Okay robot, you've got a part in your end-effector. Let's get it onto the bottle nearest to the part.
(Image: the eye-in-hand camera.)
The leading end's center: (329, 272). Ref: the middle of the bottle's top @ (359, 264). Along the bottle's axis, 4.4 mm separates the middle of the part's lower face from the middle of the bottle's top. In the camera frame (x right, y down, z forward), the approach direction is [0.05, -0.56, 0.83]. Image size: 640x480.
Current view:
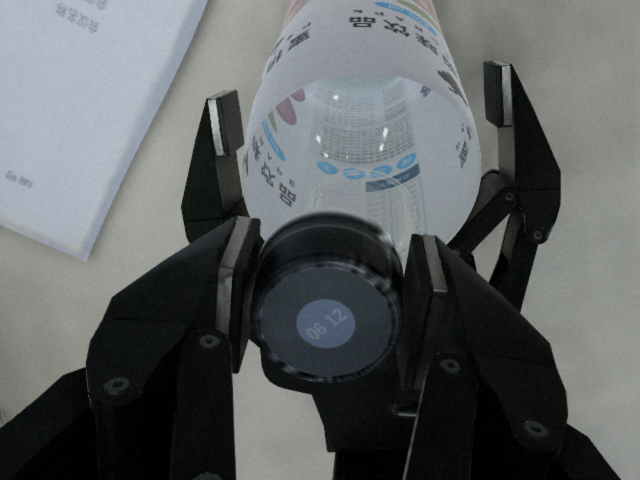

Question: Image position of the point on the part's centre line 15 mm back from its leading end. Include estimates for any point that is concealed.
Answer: (327, 310)
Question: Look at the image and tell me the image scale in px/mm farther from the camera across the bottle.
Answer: 3.6
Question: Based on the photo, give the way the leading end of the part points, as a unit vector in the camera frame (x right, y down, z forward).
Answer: [0.05, -0.46, 0.89]
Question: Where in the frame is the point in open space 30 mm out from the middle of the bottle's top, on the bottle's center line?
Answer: (359, 356)
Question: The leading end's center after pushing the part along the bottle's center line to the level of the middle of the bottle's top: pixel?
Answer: (330, 260)
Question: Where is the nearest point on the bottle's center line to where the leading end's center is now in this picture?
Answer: (359, 275)
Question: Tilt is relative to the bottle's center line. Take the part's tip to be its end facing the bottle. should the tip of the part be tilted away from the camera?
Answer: no
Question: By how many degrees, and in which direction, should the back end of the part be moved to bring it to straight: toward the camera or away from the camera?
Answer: 6°, away from the camera
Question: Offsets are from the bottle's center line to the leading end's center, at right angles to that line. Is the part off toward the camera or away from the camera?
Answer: toward the camera
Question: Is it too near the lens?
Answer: Yes
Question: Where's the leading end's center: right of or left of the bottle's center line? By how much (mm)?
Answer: 7 mm left
